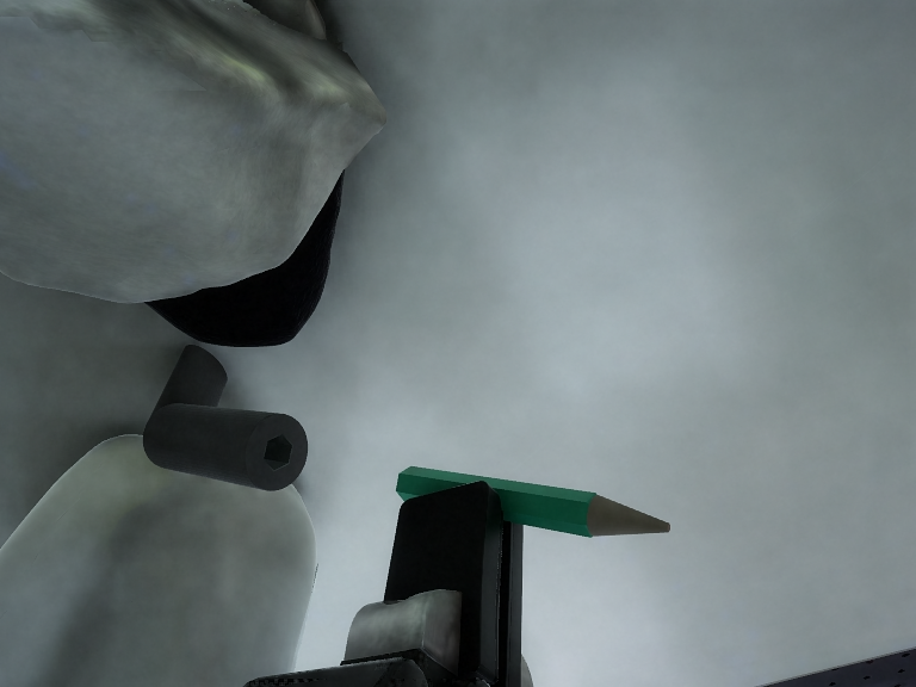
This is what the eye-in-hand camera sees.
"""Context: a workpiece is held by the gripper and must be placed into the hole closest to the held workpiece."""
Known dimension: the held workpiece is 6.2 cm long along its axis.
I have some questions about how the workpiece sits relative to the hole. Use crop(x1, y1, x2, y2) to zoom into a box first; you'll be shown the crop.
crop(160, 280, 470, 590)
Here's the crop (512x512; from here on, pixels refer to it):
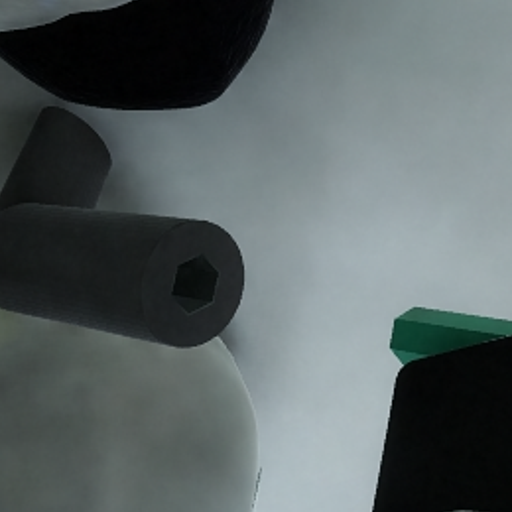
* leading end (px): (406, 335)
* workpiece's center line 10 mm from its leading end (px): (461, 344)
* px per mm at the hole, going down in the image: 6.6
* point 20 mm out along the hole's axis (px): (283, 297)
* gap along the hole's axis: 35 mm
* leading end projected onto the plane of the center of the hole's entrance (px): (246, 308)
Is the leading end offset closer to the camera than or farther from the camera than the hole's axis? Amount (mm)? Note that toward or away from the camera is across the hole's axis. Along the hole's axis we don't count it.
farther, 11 mm
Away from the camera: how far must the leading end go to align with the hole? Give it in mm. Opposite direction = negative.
-11
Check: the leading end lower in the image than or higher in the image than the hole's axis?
lower
